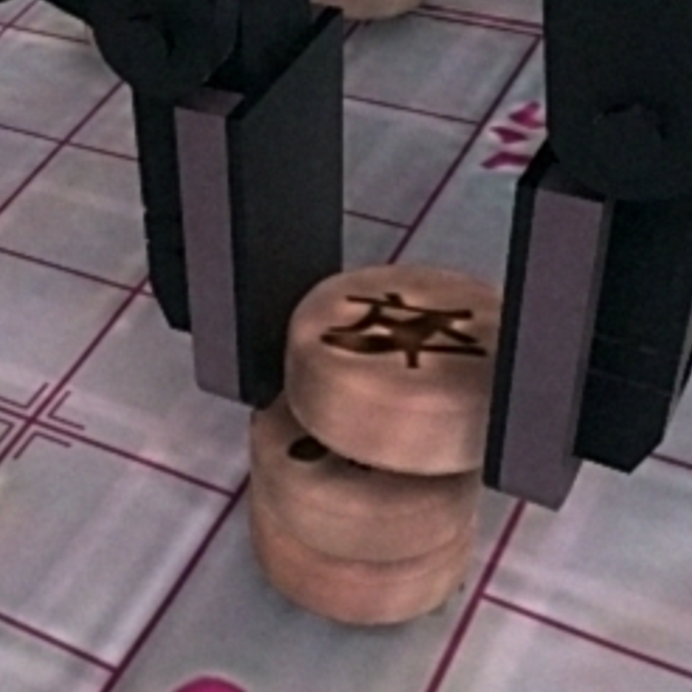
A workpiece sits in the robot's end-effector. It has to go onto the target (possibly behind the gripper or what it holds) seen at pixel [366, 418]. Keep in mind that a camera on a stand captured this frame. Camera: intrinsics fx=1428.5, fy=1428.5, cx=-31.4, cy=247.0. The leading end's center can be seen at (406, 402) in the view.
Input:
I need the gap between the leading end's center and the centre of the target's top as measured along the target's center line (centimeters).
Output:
0.48
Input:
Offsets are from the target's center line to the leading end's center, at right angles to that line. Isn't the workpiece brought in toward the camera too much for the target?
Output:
Yes
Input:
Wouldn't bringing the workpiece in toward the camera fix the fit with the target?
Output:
No
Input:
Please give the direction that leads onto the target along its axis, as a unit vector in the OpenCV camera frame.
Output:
[0.15, 0.77, 0.62]
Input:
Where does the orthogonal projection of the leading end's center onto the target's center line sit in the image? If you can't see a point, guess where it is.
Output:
(367, 386)
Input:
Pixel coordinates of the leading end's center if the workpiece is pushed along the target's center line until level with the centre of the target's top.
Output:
(404, 434)
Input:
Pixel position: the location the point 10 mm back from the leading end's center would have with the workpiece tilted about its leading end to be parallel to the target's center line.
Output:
(410, 332)
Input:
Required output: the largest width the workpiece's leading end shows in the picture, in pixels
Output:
251
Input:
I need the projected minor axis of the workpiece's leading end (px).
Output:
143
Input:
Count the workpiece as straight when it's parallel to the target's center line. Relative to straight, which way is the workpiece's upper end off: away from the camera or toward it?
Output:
Its upper end is off away from the camera.
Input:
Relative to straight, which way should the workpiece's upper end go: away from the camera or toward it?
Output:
Its upper end should go toward the camera.
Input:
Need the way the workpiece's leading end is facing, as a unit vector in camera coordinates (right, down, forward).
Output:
[0.07, 0.86, 0.51]
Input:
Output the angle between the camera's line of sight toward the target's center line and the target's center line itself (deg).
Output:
44
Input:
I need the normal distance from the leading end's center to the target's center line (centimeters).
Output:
0.45
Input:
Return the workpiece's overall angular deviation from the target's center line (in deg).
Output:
9
